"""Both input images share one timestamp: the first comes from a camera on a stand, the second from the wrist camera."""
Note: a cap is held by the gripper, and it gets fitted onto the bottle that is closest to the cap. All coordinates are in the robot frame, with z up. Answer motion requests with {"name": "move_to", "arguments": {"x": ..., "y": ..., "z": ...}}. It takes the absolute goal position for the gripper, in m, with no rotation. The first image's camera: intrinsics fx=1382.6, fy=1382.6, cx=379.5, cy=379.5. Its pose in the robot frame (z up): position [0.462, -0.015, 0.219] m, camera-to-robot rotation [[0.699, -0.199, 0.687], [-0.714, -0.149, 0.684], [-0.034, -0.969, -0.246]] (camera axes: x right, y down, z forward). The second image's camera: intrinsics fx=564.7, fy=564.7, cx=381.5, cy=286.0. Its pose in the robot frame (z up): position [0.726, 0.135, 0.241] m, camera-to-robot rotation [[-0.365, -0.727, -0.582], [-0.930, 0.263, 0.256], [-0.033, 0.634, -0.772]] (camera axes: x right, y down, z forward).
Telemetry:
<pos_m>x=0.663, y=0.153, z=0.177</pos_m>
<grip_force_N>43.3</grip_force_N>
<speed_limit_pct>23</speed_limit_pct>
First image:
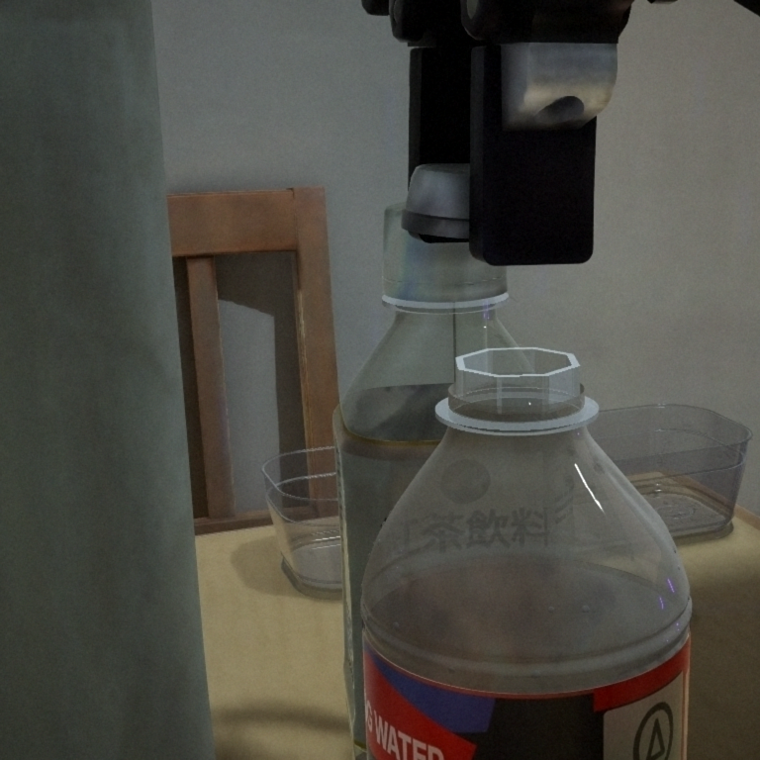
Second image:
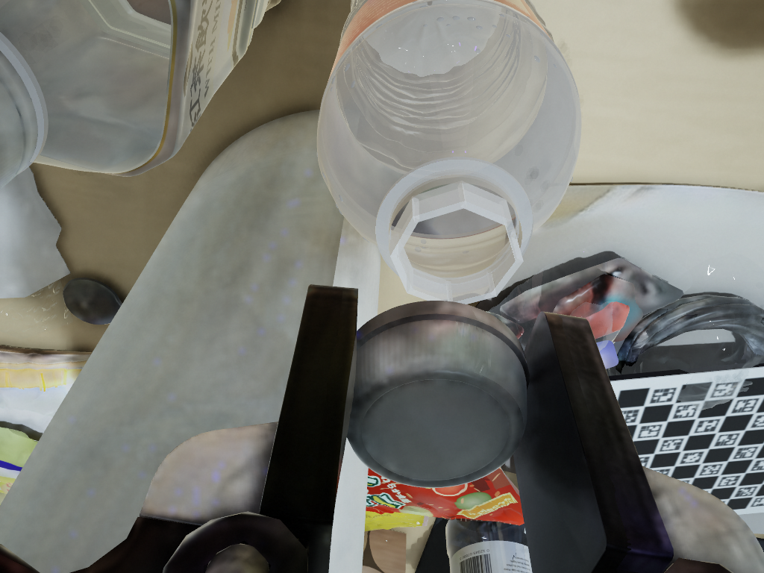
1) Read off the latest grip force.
43.3 N
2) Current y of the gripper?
0.153 m
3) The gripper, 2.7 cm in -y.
{"name": "move_to", "arguments": {"x": 0.663, "y": 0.126, "z": 0.177}}
